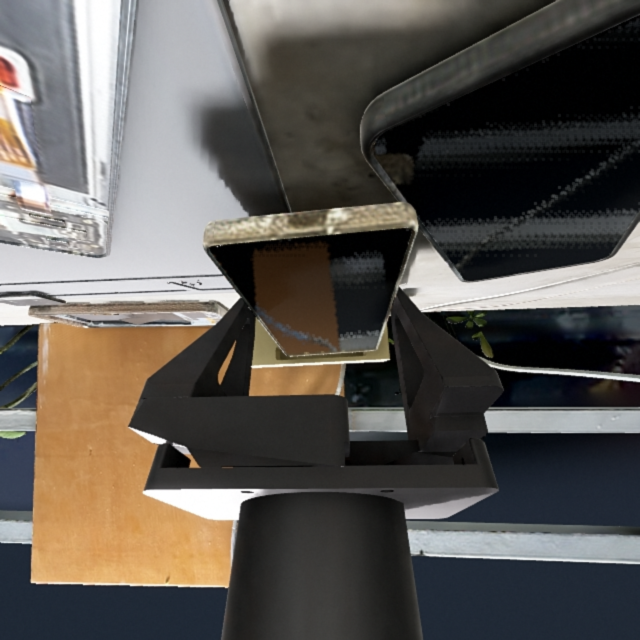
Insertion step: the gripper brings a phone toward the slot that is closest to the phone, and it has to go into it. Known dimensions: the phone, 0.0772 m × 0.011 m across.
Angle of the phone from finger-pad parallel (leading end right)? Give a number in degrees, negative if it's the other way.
2
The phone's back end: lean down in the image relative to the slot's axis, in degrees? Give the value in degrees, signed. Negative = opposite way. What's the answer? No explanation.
-10
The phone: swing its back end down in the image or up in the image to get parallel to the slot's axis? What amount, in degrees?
Down, 10 degrees
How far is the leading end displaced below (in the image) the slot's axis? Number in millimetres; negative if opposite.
-1.8
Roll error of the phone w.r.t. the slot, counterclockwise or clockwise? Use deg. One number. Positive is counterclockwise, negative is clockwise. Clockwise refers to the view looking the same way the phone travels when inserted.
1
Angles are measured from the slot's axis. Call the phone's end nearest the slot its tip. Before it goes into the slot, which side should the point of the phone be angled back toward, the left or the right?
It should be angled back toward the left.
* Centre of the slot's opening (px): [320, 351]
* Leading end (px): [331, 348]
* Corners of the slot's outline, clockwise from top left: [275, 346], [365, 341], [366, 355], [275, 360]
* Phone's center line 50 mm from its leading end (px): [327, 329]
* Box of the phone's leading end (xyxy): [288, 339, 375, 357]
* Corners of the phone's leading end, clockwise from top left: [288, 345], [374, 339], [375, 351], [288, 357]
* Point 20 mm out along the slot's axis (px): [319, 349]
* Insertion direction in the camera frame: [0.03, 0.18, 0.98]
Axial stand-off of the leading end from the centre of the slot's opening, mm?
Unclear from nearly end-on: roughly 0 to 24 mm. A look from the side would settle it.
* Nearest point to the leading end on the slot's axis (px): [320, 350]
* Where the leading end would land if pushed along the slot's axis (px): [331, 348]
